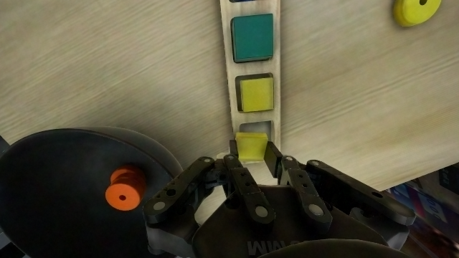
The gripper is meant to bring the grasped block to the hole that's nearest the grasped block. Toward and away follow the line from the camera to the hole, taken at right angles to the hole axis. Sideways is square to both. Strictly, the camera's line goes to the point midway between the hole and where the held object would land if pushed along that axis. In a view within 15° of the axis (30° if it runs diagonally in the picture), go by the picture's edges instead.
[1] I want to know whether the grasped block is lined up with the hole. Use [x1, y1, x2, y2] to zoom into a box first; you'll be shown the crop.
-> [200, 90, 300, 190]
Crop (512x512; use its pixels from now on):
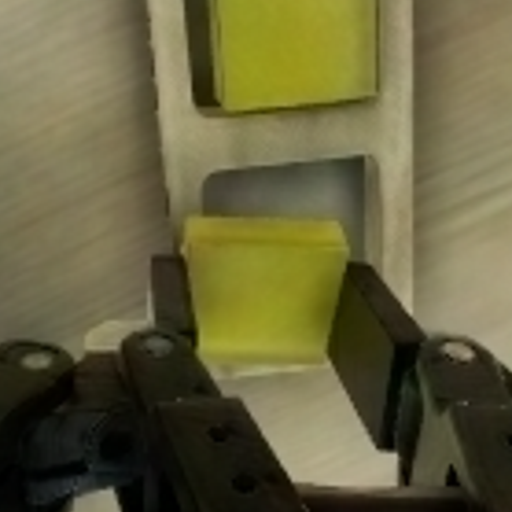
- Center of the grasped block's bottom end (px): (252, 277)
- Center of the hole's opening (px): (294, 247)
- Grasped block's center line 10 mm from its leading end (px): (259, 306)
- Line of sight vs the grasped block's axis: 38°
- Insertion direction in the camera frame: [-0.04, -0.29, 0.96]
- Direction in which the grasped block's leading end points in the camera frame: [-0.02, -0.53, 0.85]
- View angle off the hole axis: 24°
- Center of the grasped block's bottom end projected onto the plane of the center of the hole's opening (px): (249, 268)
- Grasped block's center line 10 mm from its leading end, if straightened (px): (260, 296)
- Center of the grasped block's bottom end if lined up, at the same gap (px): (298, 256)

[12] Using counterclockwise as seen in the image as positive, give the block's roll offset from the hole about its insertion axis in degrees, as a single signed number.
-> -9

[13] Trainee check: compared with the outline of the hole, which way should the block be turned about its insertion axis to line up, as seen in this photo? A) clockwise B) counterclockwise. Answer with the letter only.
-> B

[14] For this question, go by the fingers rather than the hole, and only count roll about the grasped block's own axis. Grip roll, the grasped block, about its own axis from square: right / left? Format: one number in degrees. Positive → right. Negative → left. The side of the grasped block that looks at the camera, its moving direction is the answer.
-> 0

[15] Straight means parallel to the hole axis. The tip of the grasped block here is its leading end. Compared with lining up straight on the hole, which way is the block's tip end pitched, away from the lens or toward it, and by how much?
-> Toward the lens, 13°

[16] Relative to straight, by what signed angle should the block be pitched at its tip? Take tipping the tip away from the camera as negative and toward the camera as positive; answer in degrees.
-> -13°
